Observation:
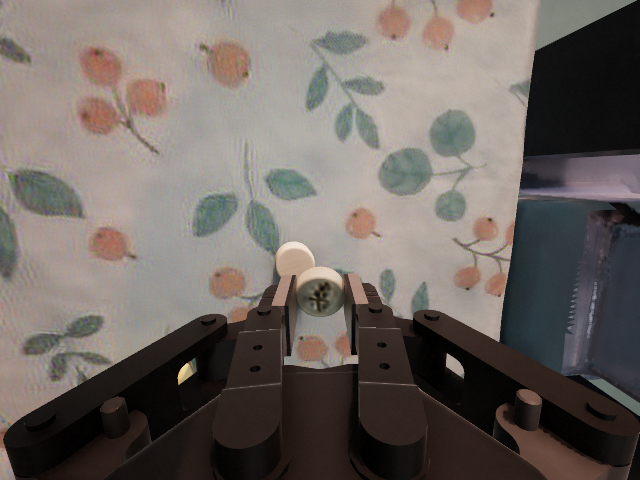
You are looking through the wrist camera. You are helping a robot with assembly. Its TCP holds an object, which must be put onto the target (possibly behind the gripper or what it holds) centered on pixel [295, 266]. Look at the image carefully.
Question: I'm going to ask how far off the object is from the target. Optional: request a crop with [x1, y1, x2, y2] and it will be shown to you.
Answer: [210, 210, 360, 360]
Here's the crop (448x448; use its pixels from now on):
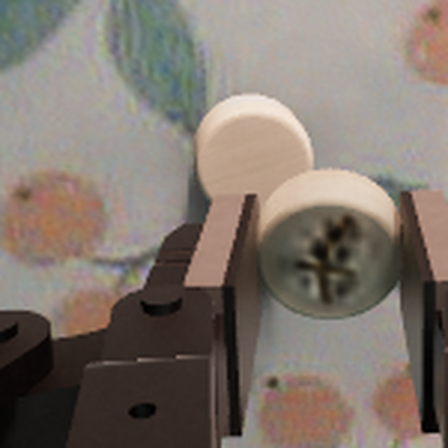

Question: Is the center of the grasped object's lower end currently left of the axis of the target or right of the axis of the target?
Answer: Right

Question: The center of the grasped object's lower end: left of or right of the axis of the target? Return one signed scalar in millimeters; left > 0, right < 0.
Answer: -11.8

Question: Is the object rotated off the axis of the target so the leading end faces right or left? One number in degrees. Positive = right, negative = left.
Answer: +8

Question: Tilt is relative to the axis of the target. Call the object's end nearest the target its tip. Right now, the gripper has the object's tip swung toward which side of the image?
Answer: Right

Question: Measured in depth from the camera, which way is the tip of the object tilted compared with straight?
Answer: Toward the camera

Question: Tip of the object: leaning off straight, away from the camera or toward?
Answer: Toward

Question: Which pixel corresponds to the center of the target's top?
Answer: (254, 167)

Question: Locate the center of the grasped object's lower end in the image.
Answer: (329, 228)

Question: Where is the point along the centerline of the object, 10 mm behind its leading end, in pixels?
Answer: (329, 262)

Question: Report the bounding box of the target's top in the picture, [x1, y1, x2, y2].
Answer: [195, 110, 311, 221]

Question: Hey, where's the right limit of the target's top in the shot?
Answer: (311, 156)

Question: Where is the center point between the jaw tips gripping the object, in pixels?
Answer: (329, 264)

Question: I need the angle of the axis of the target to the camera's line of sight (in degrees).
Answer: 16 degrees

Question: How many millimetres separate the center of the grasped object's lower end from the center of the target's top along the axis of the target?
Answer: 37.8 mm

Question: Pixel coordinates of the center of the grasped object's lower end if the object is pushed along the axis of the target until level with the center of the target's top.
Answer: (311, 165)

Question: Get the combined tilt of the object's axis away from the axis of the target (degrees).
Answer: 14 degrees
